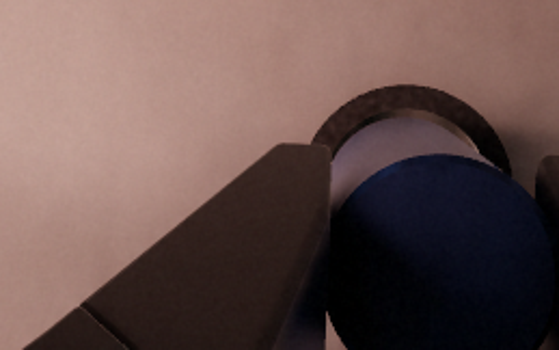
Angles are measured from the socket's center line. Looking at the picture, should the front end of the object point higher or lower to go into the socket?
higher

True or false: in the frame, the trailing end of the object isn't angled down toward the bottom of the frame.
True

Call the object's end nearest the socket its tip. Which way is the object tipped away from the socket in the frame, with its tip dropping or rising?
dropping
